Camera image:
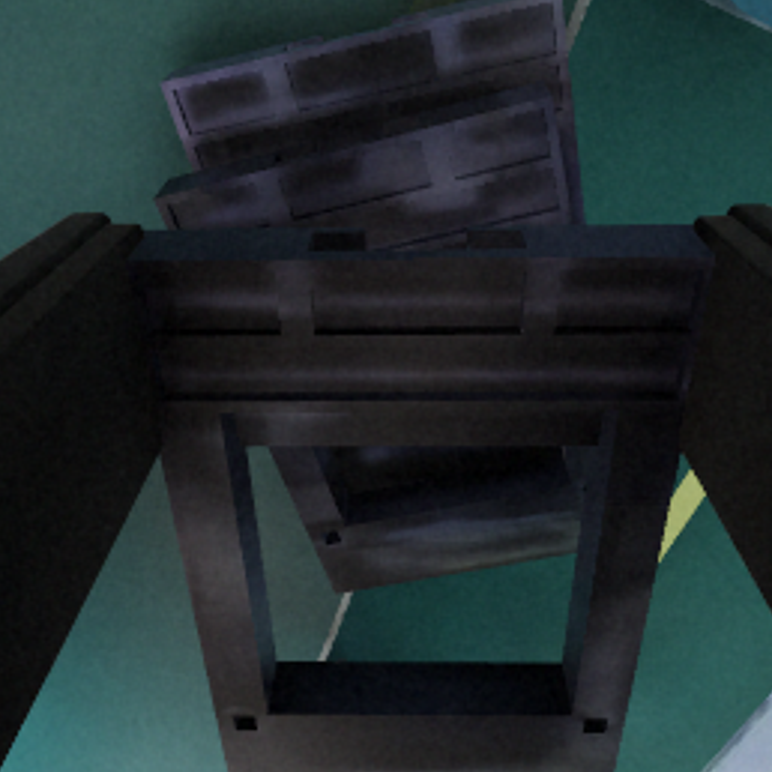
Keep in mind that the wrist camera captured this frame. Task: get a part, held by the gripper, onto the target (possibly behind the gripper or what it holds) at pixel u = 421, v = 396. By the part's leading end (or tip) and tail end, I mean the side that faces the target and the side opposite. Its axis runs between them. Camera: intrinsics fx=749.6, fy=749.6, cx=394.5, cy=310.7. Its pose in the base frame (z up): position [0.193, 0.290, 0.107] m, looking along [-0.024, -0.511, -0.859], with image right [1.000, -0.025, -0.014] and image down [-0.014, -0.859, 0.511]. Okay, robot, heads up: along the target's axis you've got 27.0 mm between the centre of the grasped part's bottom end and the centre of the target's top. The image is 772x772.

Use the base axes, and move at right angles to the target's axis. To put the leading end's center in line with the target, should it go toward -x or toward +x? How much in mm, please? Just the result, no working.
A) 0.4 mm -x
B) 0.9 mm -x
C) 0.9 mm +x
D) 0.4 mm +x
C

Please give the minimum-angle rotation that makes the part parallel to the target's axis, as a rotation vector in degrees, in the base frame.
[2, 0, 0]

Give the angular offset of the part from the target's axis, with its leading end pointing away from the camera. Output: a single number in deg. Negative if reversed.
2.1

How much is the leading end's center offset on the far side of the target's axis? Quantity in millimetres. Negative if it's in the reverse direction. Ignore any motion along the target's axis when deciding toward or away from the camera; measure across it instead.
0.3

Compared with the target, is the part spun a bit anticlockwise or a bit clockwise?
clockwise

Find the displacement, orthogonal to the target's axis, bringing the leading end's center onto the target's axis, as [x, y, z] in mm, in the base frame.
[0.9, 0.3, 0.0]

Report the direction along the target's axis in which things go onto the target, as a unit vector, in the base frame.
[0.00, 0.00, -1.00]
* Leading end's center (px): (418, 533)
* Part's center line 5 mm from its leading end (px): (418, 565)
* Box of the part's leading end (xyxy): [145, 222, 692, 735]
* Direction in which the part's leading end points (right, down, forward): [0.02, -0.48, 0.88]
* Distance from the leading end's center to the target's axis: 1.0 mm
